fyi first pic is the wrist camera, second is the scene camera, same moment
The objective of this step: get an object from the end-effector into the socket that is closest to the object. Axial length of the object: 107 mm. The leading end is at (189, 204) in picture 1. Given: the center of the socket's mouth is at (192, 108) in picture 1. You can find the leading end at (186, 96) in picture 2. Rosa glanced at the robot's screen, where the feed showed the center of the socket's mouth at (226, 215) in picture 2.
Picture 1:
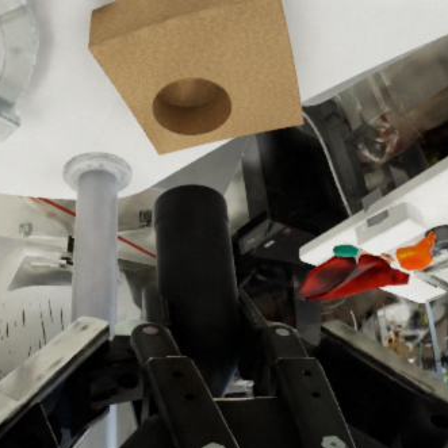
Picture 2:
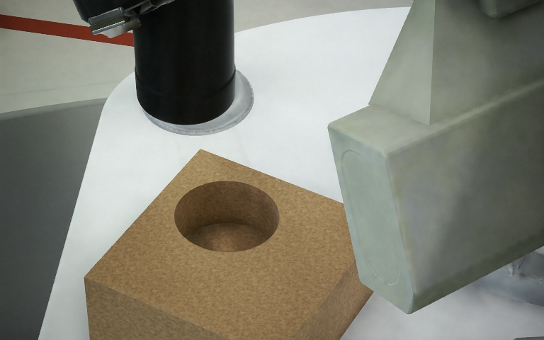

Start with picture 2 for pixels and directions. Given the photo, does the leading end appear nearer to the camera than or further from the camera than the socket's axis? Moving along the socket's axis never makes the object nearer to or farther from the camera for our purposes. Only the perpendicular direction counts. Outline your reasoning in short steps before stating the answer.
Picture 2: leading end at (186, 96), socket at (226, 215)
Picture 1: leading end at (189, 204), socket at (192, 108)
Let g be the gap along the axis, d the offset away from picture 2's camera, and s the offset to the right in picture 2
s ≈ -12.4 mm
In picture 2 it looks 39.3 mm out along the axis: 0.73 g + 0.69 d + 0.01 s = 39.3
In picture 1 it looks -6.4 mm across the axis (right is positive): -0.72 d - 0.69 s = -6.4
Solving: g = 34.4 mm, d = 20.8 mm
So: Further
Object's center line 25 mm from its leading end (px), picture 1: (194, 255)
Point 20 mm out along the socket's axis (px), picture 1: (197, 142)
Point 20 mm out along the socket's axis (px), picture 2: (226, 171)
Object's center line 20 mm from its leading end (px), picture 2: (184, 48)
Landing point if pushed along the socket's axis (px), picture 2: (189, 174)
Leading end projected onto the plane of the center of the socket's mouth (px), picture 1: (183, 144)
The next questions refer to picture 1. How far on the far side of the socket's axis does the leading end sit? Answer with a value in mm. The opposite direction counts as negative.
23.5
